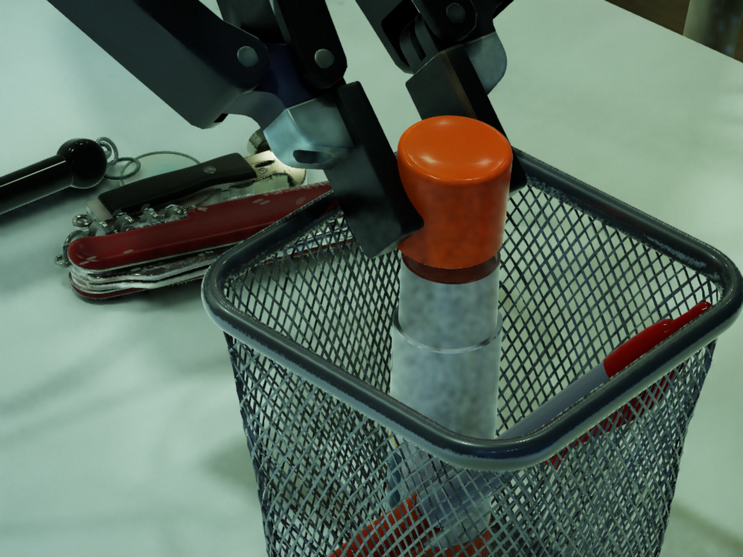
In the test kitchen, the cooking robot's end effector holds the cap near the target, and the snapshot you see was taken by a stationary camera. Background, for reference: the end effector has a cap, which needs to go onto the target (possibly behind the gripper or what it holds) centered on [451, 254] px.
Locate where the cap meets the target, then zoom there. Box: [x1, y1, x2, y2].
[310, 120, 540, 350]
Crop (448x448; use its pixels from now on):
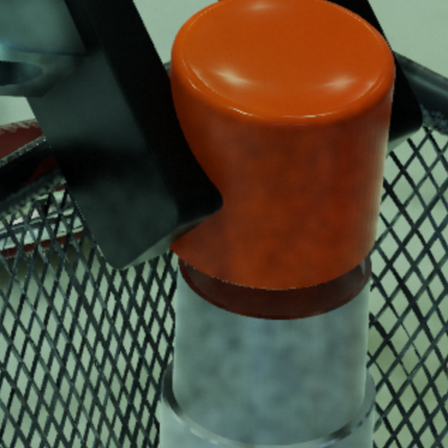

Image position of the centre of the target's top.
(275, 261)

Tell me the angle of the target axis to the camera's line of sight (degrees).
54

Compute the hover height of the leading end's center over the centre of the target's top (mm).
5.4

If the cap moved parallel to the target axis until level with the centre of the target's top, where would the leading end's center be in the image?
(264, 256)

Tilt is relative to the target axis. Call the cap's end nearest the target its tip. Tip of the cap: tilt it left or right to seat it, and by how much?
Right by 3°

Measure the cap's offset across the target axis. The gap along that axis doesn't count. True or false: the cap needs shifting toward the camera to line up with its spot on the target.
True

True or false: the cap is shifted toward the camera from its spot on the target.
False

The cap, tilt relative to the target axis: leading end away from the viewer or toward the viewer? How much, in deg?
3° away

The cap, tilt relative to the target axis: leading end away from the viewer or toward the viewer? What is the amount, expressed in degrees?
3° away

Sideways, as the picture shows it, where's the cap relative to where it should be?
Too far left

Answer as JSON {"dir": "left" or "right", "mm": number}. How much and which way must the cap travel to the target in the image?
{"dir": "right", "mm": 1.3}
